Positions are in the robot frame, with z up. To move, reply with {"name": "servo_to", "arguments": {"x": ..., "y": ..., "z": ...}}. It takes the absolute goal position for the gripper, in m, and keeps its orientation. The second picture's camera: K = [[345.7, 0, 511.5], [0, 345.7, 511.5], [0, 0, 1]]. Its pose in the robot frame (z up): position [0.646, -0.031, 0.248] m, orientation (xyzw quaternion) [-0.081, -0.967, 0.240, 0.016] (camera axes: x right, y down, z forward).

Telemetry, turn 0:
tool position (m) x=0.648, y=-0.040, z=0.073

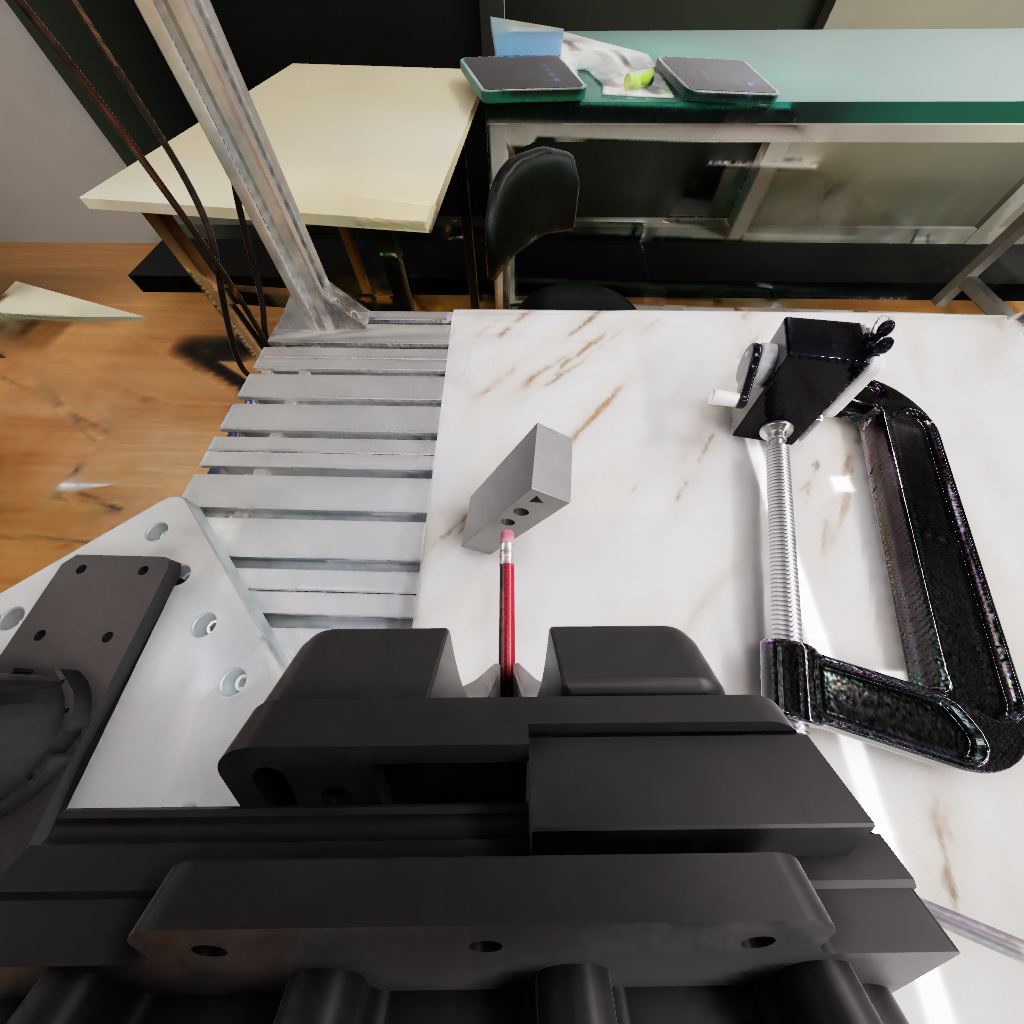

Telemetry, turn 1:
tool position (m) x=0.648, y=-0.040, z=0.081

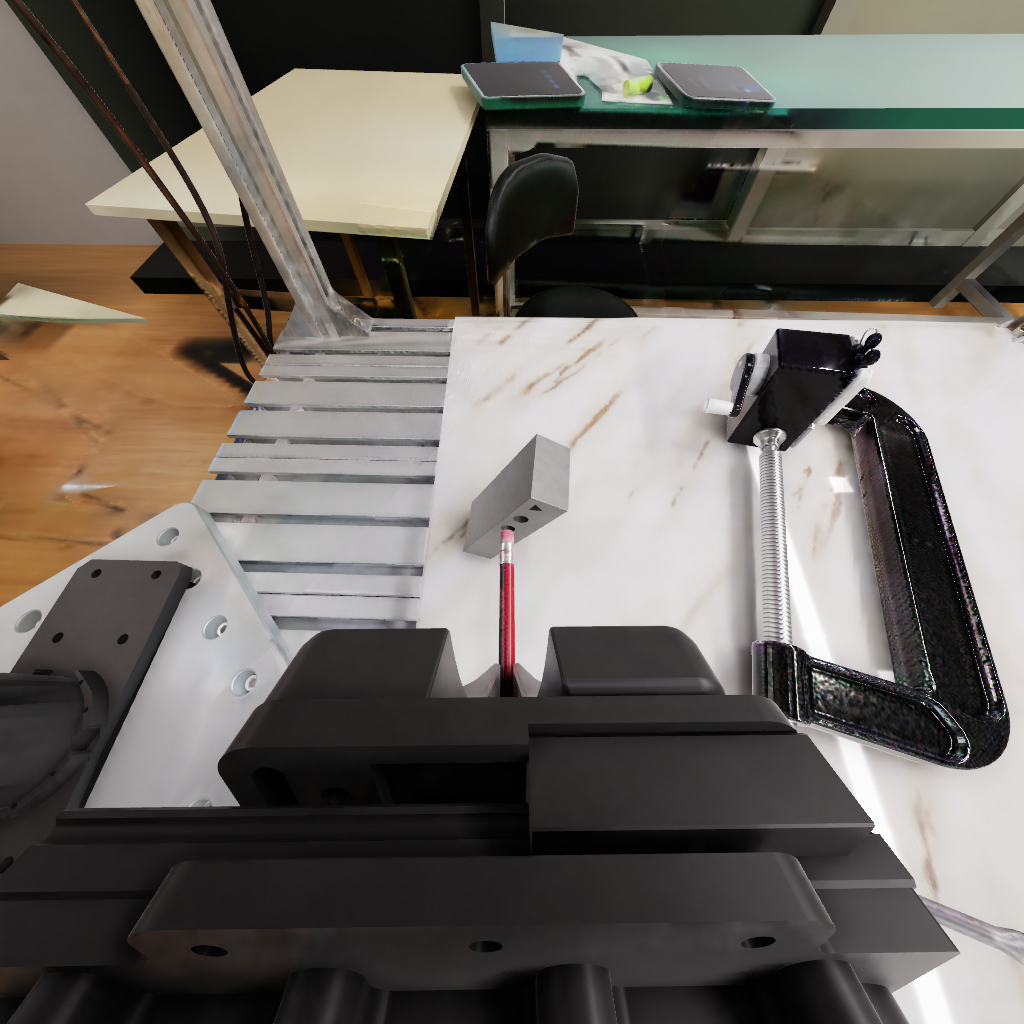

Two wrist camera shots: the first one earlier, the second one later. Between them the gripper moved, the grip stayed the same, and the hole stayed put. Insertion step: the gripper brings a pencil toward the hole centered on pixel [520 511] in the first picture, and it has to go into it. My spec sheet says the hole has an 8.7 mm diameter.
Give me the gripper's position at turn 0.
x=0.648, y=-0.040, z=0.073
